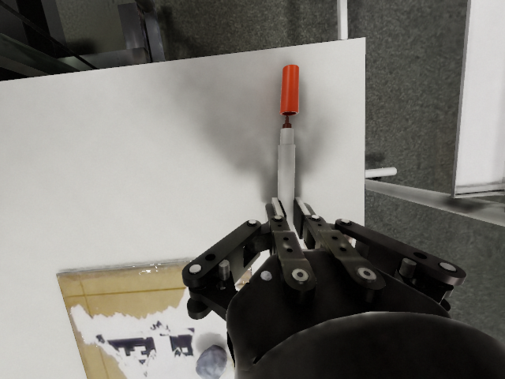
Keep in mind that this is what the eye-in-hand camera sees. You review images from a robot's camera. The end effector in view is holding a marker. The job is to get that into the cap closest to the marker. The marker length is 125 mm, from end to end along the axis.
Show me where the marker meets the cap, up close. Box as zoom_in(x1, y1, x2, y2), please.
zoom_in(240, 80, 340, 180)
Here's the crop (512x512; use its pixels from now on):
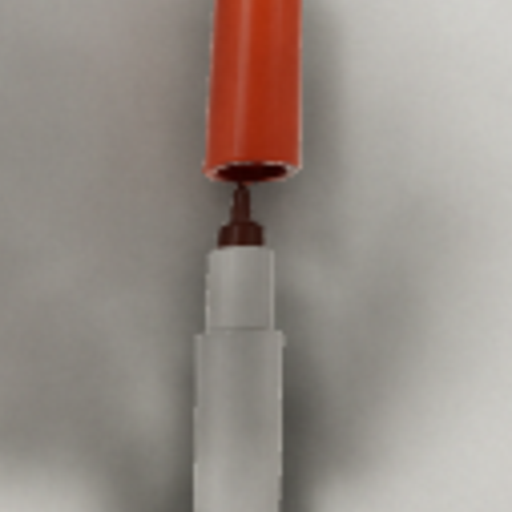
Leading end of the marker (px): (241, 180)
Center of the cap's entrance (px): (251, 173)
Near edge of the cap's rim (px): (251, 164)
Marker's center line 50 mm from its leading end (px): (237, 469)
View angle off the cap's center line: 77°
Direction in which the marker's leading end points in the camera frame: [-0.01, -0.99, -0.12]
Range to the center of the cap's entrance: 17.3 cm
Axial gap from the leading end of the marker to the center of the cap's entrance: 1.1 mm
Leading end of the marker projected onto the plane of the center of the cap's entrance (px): (241, 173)

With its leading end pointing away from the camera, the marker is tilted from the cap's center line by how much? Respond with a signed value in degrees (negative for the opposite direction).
3

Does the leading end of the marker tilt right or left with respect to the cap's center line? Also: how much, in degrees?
Left, 1°

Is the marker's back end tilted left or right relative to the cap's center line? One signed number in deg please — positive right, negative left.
1
